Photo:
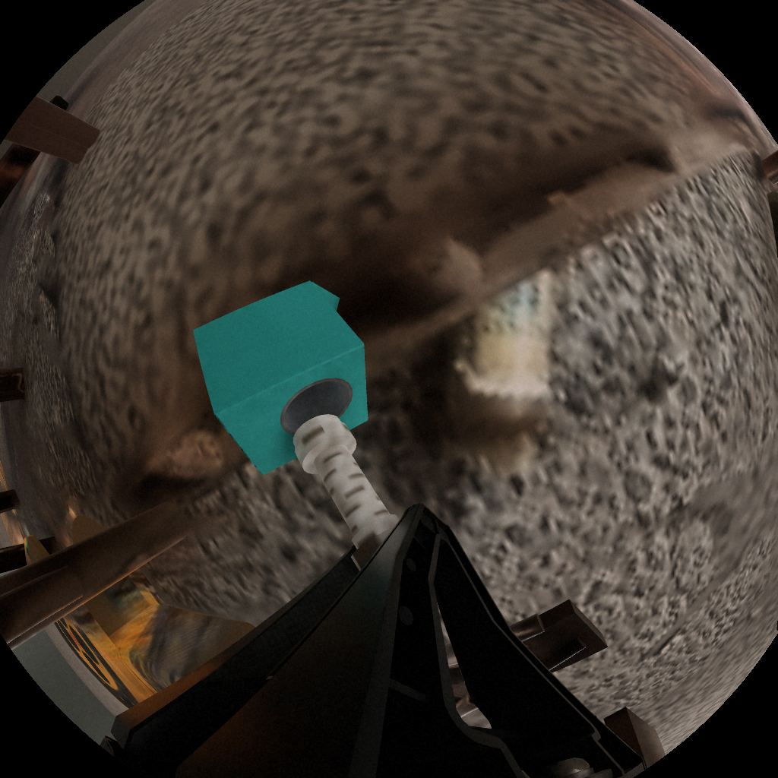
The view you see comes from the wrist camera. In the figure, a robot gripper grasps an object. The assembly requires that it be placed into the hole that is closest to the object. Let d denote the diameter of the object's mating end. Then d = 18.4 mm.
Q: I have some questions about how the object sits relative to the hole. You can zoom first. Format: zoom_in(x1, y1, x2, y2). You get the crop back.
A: zoom_in(140, 330, 420, 610)
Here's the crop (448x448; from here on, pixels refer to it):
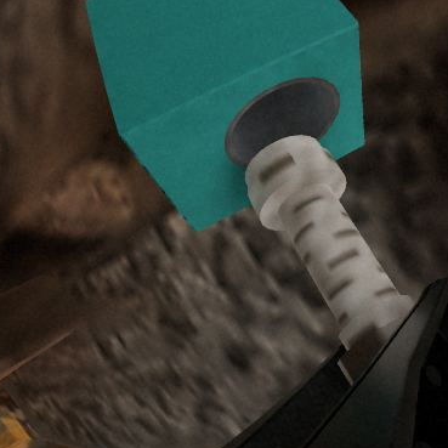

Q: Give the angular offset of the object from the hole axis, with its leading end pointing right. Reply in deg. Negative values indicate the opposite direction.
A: 1

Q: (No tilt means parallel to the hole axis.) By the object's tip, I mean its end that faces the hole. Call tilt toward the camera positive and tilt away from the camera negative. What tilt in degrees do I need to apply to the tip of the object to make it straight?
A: +3°

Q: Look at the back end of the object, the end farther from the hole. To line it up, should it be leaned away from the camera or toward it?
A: Away

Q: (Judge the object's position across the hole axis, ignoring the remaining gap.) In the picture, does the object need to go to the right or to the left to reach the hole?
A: It needs to go to the right.

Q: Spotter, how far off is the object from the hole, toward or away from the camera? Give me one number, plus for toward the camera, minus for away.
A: -4.8 mm

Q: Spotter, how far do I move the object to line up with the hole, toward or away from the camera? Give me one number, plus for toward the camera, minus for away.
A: +4.8 mm

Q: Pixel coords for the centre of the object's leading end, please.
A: [282, 163]

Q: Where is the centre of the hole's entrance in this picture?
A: [284, 125]

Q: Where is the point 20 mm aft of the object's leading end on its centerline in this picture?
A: [328, 242]

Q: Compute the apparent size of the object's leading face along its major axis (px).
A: 83

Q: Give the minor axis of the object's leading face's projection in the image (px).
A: 46

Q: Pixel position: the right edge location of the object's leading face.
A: [318, 142]

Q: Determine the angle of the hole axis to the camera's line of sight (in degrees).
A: 56

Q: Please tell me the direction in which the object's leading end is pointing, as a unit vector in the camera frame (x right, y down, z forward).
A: [-0.53, -0.66, 0.54]

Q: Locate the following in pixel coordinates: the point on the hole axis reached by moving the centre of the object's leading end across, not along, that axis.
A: [293, 141]

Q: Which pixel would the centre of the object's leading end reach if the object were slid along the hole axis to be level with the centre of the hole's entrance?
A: [273, 147]
